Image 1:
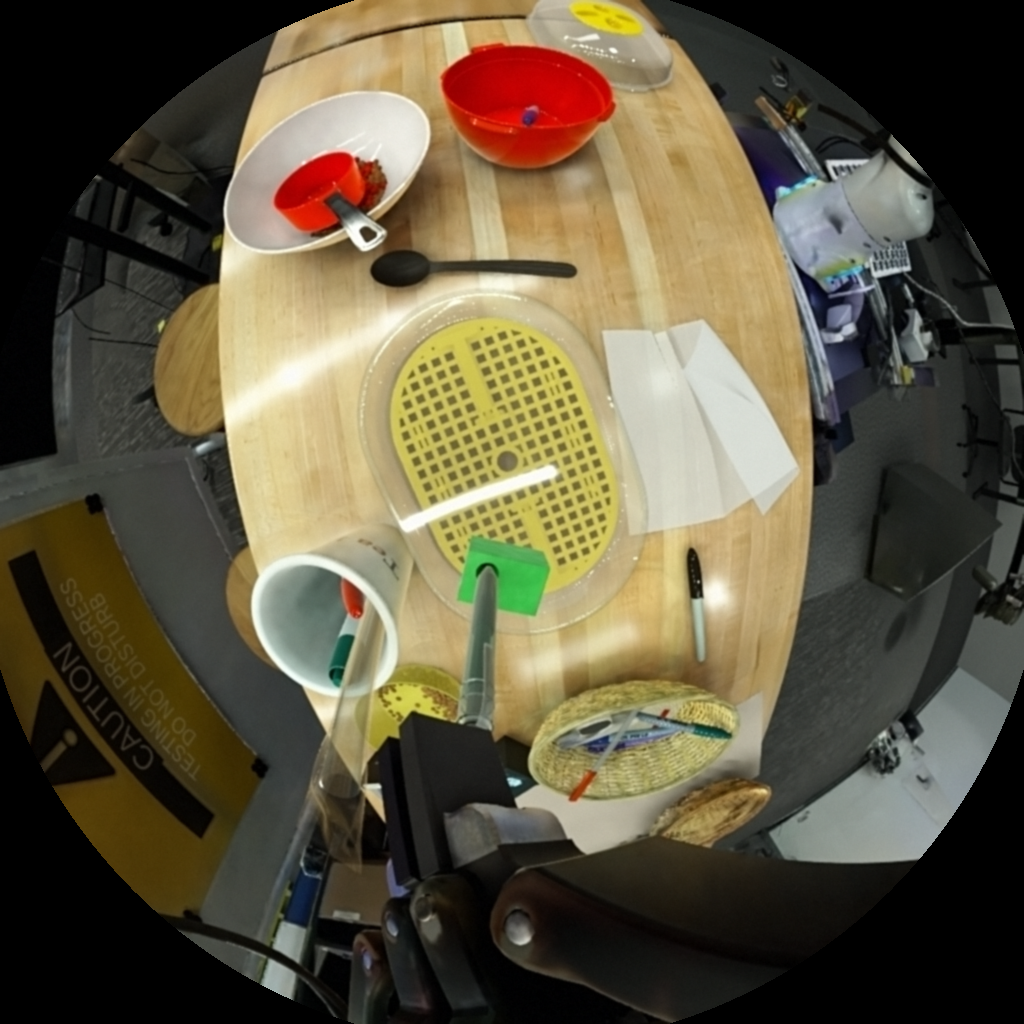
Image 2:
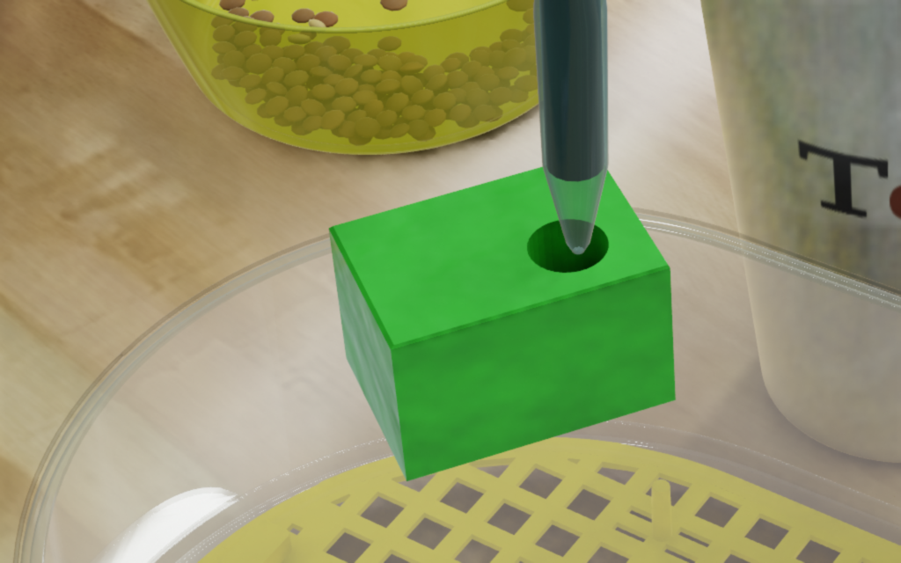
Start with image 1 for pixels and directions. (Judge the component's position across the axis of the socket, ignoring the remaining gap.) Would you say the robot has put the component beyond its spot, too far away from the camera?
No

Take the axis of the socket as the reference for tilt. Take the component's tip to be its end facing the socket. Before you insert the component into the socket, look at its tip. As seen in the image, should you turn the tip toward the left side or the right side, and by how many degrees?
The left side, 2 degrees

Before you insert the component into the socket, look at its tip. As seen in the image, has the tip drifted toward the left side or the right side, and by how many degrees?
The right side, 2 degrees

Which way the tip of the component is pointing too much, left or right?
It points too much to the right.

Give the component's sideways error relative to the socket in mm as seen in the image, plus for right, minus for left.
+0.8 mm

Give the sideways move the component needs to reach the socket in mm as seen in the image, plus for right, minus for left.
-0.8 mm
